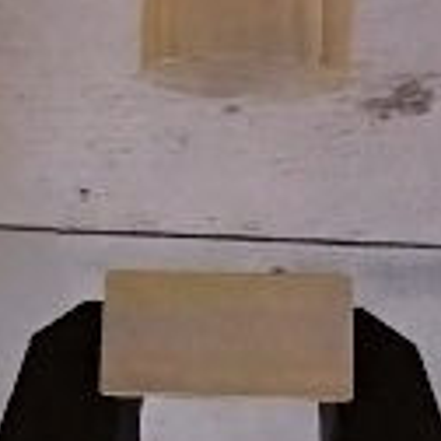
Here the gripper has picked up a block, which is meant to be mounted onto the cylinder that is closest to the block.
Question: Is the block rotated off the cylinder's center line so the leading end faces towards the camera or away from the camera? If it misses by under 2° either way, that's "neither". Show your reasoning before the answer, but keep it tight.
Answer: If it were straight, the block would be seen about 92° from end-on
It's seen about 83° from end-on
Its rear end leans 92 - 83 = 9° towards the camera, so its leading end points away from the camera
So: away
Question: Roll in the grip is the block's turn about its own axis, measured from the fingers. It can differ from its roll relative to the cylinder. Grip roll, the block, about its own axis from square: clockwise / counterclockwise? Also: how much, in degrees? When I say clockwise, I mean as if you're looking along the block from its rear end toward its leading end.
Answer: 0°
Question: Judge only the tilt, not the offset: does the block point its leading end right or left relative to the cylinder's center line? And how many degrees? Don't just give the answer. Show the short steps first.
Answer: Leading end at (230, 286)
10 mm back along its center line: (229, 362)
If it were straight, that would be at (227, 361)
The difference has a component of 2.2 px right
At about 7.56 px/mm, that's 2.2 / 7.56 = 0.3 mm
Its rear end leans asin(0.3 / 10) = 2° that way, so its leading end points left
So: 2° left
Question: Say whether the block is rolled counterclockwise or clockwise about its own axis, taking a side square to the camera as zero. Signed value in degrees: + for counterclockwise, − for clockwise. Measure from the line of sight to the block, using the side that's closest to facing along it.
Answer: +1
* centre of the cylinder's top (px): (244, 82)
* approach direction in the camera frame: [0.05, -1.00, 0.05]
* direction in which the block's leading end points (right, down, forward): [0.03, -0.98, 0.20]
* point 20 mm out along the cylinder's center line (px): (237, 228)
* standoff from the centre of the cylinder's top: 27.9 mm
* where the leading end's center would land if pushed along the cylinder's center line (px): (240, 79)
